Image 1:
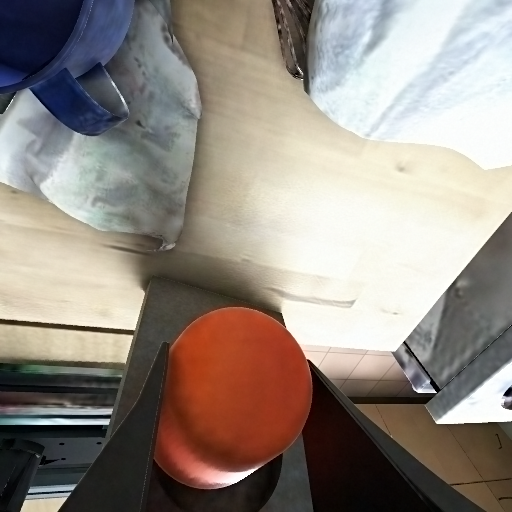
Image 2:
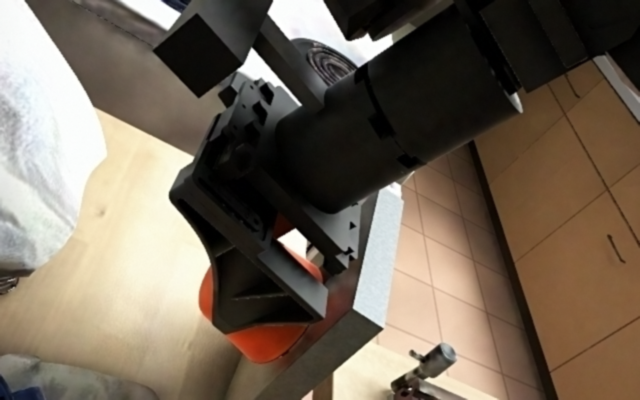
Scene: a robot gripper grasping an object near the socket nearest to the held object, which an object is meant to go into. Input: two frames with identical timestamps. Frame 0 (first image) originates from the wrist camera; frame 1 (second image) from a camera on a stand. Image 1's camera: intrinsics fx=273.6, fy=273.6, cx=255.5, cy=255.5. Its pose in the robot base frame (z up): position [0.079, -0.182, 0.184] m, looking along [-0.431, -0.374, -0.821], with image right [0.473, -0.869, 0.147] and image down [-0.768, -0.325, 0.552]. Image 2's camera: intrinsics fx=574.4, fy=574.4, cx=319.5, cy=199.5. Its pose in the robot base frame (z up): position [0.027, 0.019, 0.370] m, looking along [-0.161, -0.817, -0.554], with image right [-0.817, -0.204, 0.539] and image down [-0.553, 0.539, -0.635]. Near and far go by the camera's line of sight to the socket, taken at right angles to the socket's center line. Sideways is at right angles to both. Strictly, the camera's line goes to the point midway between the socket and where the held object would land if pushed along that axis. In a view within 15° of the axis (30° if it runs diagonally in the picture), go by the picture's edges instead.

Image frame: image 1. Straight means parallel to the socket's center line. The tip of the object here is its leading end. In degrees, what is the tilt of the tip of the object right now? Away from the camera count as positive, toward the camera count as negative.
+17°
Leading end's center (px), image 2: (282, 311)
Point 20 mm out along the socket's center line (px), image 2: (281, 288)
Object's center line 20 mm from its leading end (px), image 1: (224, 387)
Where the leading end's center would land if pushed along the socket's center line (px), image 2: (297, 320)
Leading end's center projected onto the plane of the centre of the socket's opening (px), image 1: (206, 410)
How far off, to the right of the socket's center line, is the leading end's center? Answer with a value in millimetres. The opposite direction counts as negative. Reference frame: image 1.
-12.0
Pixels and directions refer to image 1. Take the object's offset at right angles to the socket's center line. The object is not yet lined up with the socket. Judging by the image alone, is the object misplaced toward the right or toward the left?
Toward the left
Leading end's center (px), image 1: (214, 399)
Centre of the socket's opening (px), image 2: (306, 304)
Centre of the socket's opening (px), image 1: (221, 428)
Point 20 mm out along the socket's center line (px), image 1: (237, 408)
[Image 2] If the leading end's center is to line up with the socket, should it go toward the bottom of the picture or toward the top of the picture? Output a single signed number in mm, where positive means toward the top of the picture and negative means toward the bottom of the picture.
+12.0
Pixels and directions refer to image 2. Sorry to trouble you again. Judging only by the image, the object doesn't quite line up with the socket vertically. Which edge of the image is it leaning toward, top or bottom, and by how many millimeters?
Bottom, 12.0 mm
